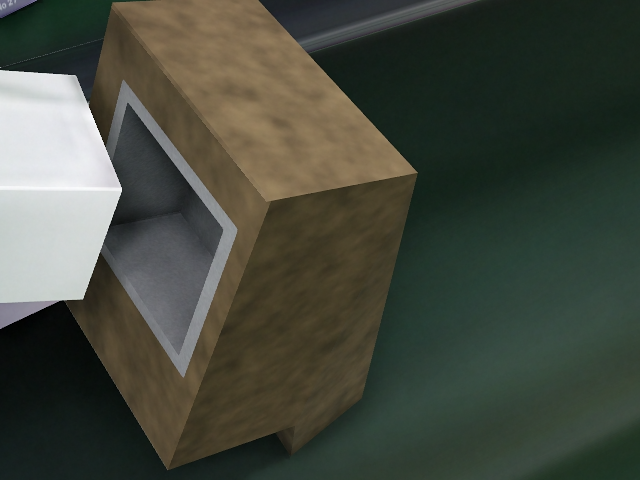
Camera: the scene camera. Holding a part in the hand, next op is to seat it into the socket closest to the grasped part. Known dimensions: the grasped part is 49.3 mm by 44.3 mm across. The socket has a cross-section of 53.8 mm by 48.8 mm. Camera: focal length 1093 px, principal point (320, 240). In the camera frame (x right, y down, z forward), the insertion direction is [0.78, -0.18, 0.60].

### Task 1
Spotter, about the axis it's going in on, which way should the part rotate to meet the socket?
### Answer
Counterclockwise

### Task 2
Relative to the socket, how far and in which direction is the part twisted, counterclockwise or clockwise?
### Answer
It's twisted 2.1° clockwise.

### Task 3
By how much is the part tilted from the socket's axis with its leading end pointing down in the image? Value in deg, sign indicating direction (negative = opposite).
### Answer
9.5

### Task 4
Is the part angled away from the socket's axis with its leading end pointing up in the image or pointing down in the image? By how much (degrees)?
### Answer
Down, 9.5°

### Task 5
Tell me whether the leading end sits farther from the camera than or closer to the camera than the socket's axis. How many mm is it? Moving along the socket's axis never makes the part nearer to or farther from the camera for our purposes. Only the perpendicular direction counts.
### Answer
Farther, 24.3 mm

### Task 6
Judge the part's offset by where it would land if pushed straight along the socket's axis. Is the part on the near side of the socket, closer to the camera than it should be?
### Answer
No

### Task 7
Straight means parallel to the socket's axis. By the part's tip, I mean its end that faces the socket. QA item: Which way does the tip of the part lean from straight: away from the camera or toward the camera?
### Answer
The tip leans 5.0° toward the camera.

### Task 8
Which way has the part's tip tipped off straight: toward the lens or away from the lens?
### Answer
Toward the lens, by 5.0°.
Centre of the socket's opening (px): (153, 229)
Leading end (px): (79, 187)
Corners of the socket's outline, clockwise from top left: (127, 101), (223, 229), (178, 356), (94, 229)
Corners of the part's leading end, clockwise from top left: (75, 74), (122, 189), (82, 300), (42, 184)
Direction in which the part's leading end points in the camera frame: [0.84, -0.02, 0.53]
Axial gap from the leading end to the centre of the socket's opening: 8.2 mm
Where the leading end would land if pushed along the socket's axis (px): (104, 182)
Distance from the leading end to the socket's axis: 28.8 mm
